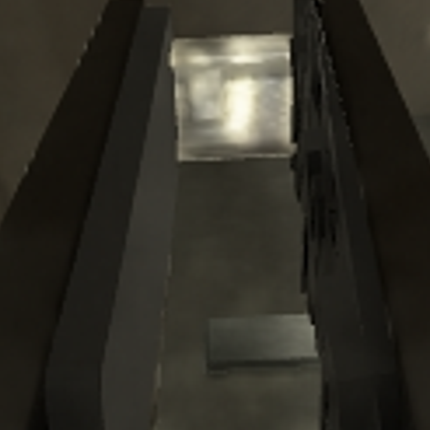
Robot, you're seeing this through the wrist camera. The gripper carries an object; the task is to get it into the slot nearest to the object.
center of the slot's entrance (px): [275, 341]
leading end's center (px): [238, 149]
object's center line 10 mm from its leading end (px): [234, 68]
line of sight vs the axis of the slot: 39°
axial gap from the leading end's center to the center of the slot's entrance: 30.3 mm
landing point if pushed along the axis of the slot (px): [250, 346]

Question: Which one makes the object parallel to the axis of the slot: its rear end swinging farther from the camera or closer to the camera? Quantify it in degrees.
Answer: closer, 6°

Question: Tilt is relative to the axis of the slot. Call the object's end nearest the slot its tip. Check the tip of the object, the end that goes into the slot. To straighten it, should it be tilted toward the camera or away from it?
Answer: Away from it

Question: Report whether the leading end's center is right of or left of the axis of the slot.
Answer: left

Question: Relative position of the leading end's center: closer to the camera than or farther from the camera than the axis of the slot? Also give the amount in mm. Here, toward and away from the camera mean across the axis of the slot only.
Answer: closer, 0.4 mm
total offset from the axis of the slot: 3.3 mm
